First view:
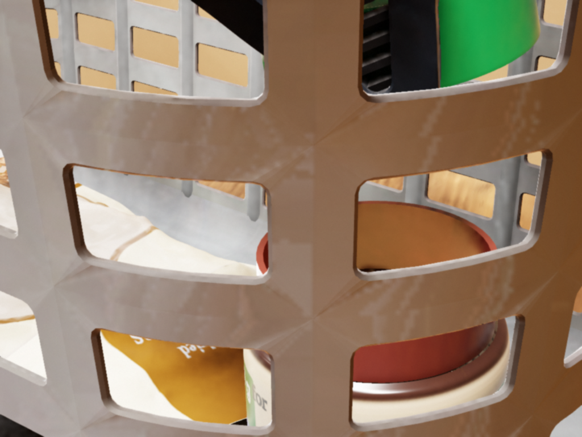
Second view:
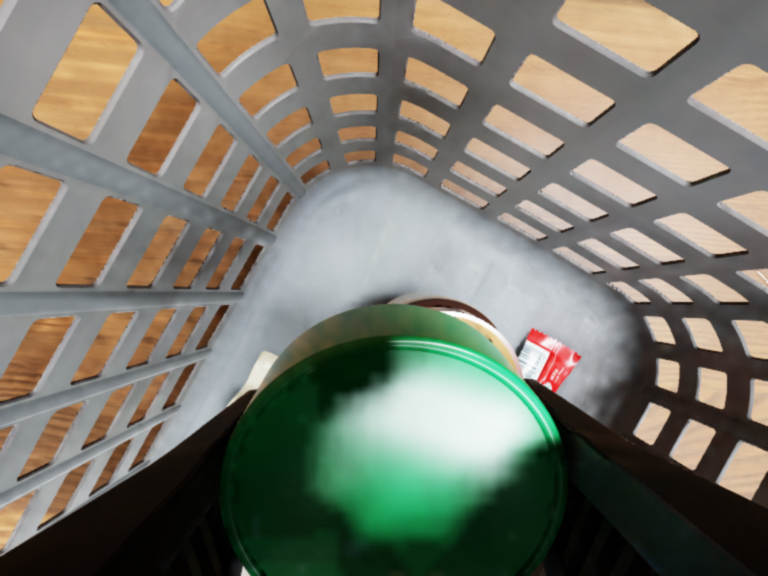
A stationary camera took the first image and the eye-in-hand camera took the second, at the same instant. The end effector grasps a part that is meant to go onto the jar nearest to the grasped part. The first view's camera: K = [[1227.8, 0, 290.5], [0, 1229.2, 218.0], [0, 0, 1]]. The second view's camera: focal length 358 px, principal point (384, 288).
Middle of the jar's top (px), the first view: (376, 252)
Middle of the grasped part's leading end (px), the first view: (400, 49)
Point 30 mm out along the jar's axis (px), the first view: (378, 138)
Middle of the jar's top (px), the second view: (445, 390)
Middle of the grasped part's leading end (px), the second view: (390, 436)
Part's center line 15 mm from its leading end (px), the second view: (394, 481)
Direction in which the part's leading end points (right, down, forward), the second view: [-0.03, -0.21, 0.98]
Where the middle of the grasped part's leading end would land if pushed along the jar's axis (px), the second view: (386, 382)
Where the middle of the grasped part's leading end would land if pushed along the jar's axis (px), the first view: (397, 214)
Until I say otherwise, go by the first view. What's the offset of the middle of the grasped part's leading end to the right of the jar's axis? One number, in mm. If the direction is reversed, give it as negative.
5
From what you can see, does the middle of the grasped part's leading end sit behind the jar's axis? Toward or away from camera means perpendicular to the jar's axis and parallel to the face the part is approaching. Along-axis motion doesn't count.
Yes
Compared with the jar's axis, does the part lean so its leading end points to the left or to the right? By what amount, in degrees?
10° right
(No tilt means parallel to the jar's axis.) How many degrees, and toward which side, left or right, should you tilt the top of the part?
10 degrees, right
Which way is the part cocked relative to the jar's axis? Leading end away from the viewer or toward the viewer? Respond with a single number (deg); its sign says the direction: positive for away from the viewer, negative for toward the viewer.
0
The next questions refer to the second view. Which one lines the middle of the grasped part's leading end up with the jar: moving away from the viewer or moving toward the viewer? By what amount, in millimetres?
10 mm away
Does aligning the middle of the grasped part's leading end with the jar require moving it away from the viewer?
Yes
